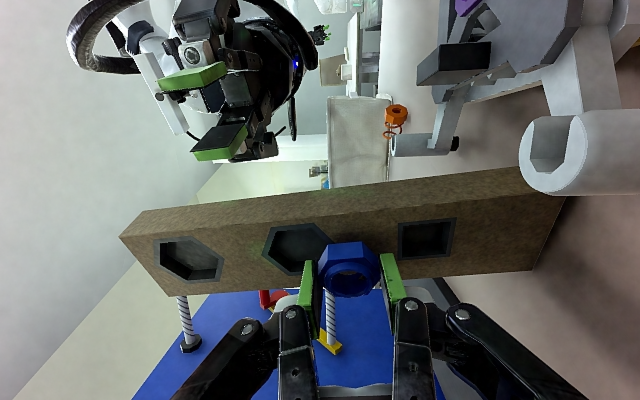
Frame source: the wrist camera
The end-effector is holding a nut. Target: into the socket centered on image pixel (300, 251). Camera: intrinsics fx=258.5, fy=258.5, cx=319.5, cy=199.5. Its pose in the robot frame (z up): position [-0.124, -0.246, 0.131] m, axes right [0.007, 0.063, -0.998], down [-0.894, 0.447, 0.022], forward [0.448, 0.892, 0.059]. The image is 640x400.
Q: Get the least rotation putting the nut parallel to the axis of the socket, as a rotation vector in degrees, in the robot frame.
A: [0, 0, -1]
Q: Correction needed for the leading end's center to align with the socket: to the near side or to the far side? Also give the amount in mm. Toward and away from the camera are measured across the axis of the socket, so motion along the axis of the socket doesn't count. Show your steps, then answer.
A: Leading end at [347, 262], socket at [300, 251]
Gap along the axis ≈ 10.8 mm
Pushed straight in, it lands at [346, 249]
Its miss has a component of 4.0 px to the near side
Scale that way ≈ 1.07 px/mm
Offset = 4.0 / 1.07 = 3.7 mm
=> far side, 3.7 mm
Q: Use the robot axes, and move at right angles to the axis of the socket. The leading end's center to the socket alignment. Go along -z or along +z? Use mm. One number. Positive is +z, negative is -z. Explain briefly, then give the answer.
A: Move right ≈ -30.6 mm, along [-0.03, 0.06, -1.00]
Move to the far side ≈ 3.8 mm, along [-0.47, 0.88, 0.07]
z: -30.6 × -1.0 + 3.8 × 0.07 = 30.9 mm
=> 30.9
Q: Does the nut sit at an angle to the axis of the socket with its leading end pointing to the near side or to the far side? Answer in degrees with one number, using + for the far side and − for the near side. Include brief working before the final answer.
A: If it were straight, the nut would be seen about 49° from end-on
It's seen about 49° from end-on
Its rear end leans 49 - 49 = 0°
=> 0
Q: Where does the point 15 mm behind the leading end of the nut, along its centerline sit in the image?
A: [349, 282]
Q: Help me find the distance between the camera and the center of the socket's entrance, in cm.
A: 17.4 cm
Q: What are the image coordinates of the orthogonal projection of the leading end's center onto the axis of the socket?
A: [298, 264]
